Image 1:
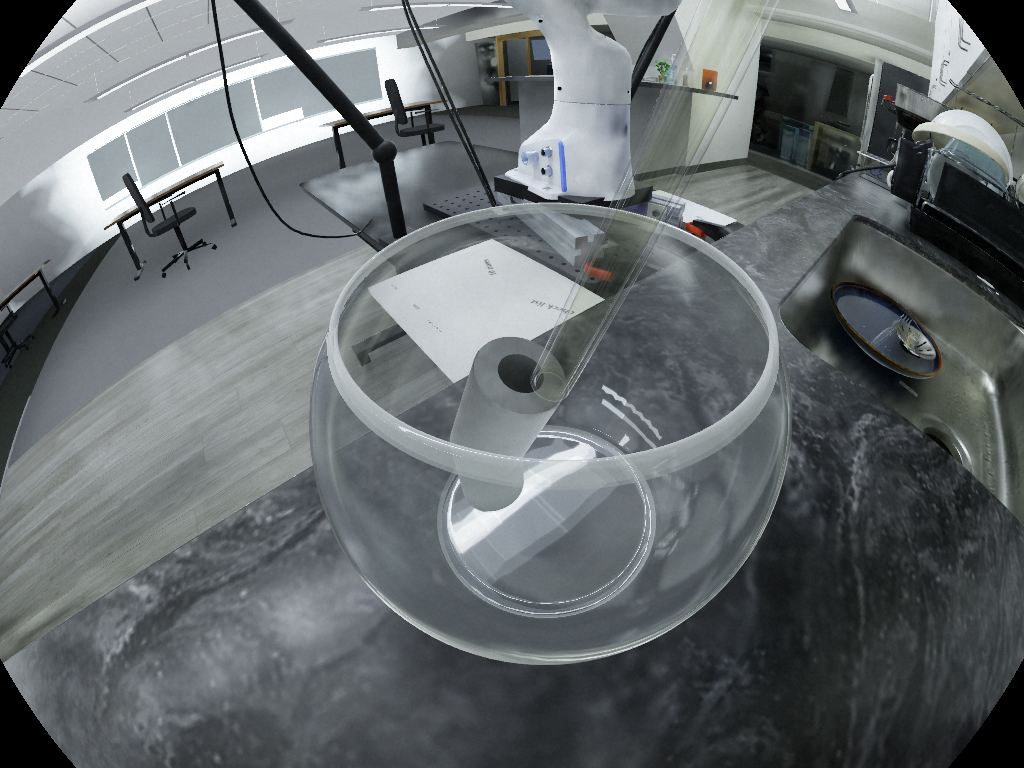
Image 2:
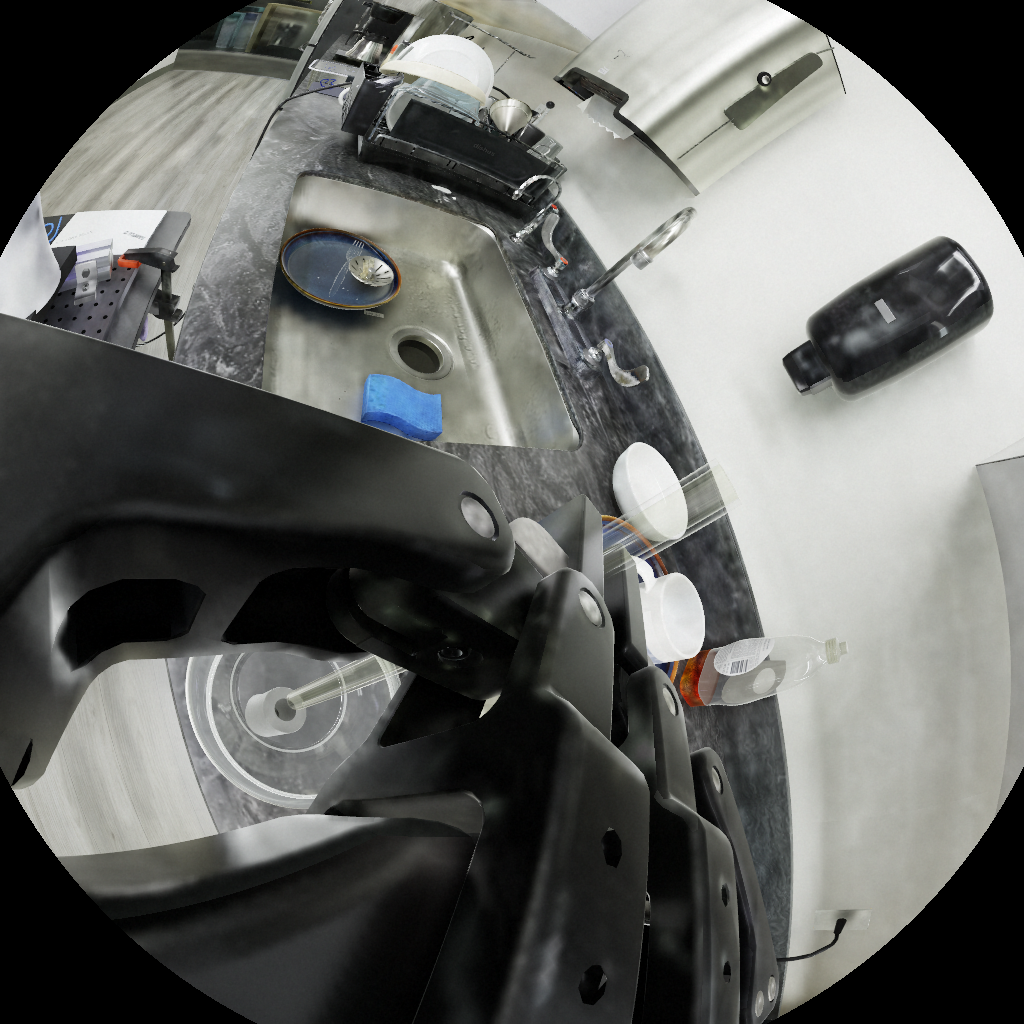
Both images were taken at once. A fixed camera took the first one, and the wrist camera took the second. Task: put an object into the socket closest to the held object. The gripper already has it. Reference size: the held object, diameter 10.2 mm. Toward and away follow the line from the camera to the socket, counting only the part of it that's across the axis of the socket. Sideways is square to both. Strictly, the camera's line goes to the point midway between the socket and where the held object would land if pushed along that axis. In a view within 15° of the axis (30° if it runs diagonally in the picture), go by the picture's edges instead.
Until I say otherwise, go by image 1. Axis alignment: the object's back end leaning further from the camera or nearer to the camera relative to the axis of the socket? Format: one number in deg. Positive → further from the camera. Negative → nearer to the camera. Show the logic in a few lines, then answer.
If it were straight, the object would be seen about 41° from end-on
It's seen about 43° from end-on
Its back end leans 43 - 41 = 2° further from the camera, so its leading end points nearer to the camera
Answer: 2
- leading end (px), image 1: (549, 385)
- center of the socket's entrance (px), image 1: (521, 372)
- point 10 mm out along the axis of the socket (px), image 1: (533, 347)
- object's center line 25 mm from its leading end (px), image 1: (588, 312)
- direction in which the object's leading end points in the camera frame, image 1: [-0.25, 0.60, 0.76]
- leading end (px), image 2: (295, 700)
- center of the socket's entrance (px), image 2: (285, 709)
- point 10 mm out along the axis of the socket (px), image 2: (291, 707)
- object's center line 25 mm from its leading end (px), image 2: (312, 693)
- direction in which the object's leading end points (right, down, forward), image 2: [-0.73, 0.49, 0.47]
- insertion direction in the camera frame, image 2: [-0.76, 0.49, 0.44]
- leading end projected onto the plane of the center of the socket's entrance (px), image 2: (294, 700)
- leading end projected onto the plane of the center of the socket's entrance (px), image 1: (548, 387)
